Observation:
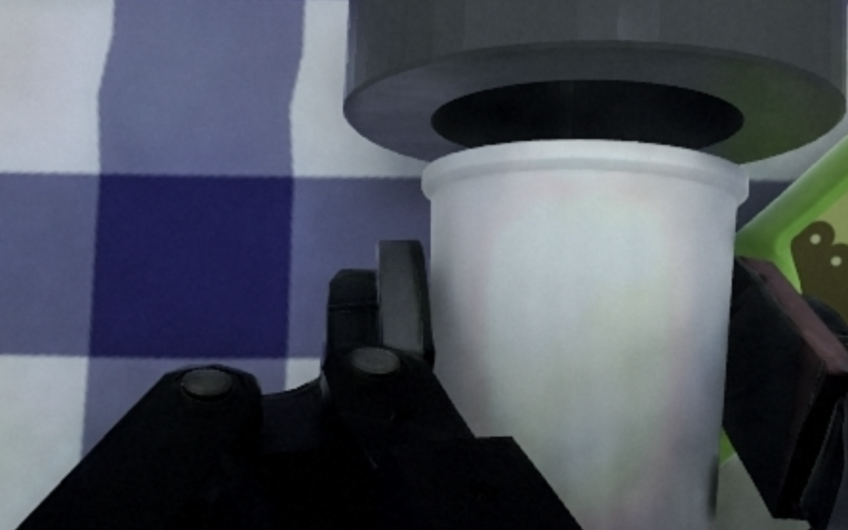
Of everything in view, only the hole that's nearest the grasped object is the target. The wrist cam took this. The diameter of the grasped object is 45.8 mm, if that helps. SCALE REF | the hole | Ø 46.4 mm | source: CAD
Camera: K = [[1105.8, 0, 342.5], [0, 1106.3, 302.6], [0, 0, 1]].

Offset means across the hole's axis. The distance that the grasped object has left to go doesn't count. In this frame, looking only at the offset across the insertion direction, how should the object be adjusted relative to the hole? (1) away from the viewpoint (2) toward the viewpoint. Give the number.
1
